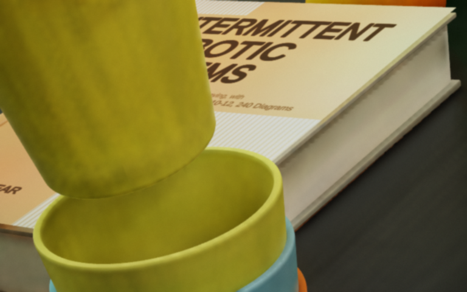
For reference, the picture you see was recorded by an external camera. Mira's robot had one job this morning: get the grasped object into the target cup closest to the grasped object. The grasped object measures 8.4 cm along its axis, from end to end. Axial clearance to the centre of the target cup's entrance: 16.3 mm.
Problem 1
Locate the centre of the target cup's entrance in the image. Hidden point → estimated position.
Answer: x=156, y=202
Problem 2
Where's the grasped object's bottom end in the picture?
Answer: x=130, y=150
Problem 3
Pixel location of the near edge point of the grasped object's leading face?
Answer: x=142, y=192
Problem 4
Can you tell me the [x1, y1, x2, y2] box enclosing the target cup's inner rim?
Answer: [40, 149, 272, 263]
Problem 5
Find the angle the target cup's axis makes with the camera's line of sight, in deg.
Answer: 66 degrees
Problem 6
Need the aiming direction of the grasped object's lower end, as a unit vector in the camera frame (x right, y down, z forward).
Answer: [0.28, 0.83, 0.47]
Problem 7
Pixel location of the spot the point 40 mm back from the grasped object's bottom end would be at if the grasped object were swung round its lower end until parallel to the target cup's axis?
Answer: x=98, y=30
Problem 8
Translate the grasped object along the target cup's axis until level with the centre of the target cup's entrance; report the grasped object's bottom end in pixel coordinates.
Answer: x=143, y=197
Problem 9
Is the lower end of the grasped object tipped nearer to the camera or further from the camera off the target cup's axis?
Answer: further
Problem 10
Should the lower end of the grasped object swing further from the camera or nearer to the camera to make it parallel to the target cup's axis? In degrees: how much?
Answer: nearer, 5 degrees
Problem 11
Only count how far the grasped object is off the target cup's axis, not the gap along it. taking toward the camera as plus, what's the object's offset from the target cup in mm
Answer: -6.8 mm
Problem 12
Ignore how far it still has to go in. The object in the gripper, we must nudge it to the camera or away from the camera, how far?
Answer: To the camera, 6.8 mm.
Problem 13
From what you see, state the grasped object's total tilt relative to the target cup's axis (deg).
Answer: 7 degrees
